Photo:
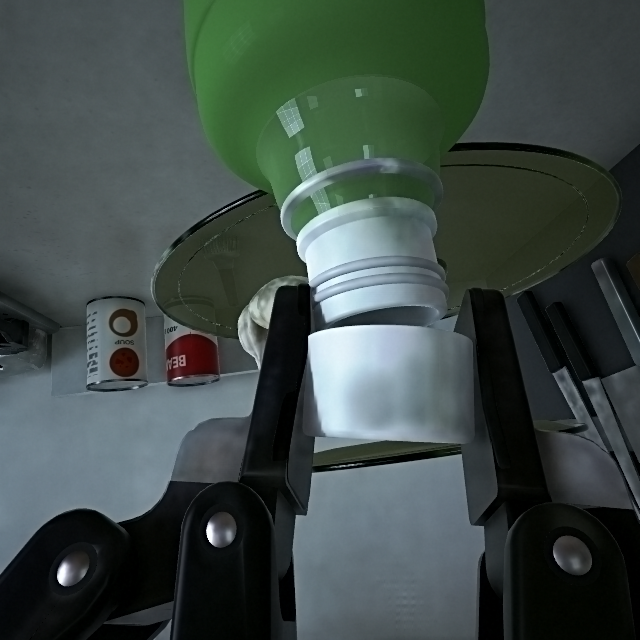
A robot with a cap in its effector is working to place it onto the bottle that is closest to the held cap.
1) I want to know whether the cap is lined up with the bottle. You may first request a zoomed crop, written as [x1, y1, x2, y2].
[220, 220, 500, 500]
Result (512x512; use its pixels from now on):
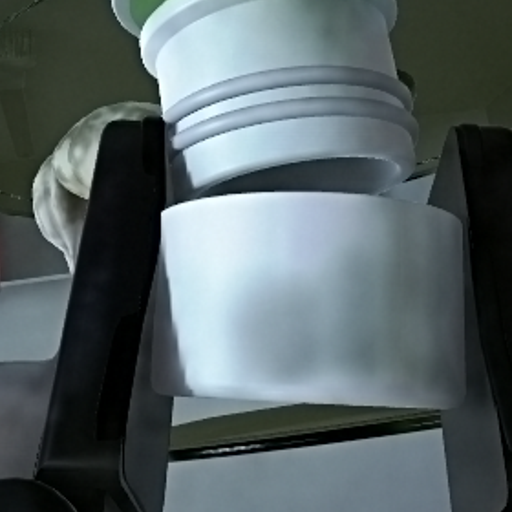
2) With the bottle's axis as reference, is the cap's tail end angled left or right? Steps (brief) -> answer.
Leading end at [304, 226]
10 mm back along its center line: [303, 327]
If it were straight, that would be at [323, 326]
The difference has a component of 19.6 px left
At about 10.38 px/mm, that's 19.6 / 10.38 = 1.9 mm
Its tail end leans asin(1.9 / 10) = 11° that way, so its leading end points right
=> Left
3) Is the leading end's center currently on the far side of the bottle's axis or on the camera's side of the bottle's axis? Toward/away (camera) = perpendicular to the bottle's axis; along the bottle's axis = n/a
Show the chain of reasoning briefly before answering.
Leading end at [304, 226], bottle at [295, 192]
Gap along the axis ≈ 4.6 mm
Pushed straight on, it lands at [296, 182]
Its miss has a component of 9.9 px towards the camera
Scale that way ≈ 2.33 px/mm
Offset = 9.9 / 2.33 = 4.2 mm
=> Camera's side
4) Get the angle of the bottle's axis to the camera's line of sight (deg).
76
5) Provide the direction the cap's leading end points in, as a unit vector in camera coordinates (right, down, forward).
[0.05, -0.97, 0.25]
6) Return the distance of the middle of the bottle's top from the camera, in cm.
8.8 cm
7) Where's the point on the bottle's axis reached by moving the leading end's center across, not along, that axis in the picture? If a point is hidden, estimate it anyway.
[303, 234]
